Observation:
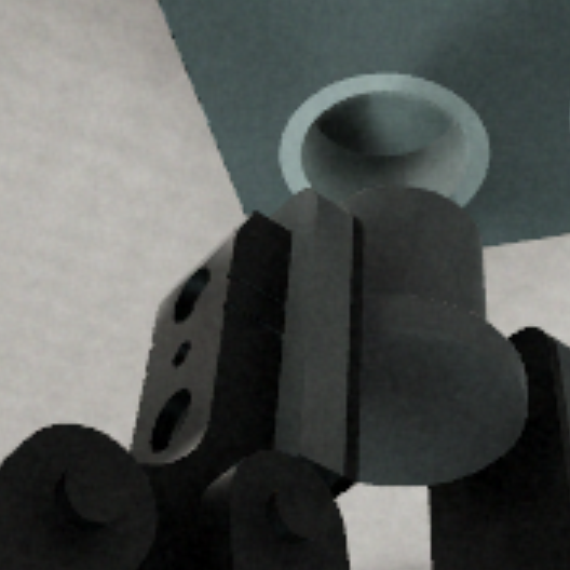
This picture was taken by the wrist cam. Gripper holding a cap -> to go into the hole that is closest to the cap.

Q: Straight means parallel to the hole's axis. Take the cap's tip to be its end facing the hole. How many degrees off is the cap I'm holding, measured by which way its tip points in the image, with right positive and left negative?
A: 3°
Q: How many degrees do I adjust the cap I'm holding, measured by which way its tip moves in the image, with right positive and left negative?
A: -3°
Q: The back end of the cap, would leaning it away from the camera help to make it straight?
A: No
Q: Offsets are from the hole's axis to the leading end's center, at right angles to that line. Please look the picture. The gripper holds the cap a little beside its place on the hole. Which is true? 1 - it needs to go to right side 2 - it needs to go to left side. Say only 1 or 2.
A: 2
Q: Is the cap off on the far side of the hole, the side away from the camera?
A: No
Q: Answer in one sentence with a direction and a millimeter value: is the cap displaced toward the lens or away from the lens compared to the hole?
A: It is displaced 1.6 mm toward the lens.
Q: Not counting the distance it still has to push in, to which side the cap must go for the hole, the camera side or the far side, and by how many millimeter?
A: To the far side, 1.6 mm.
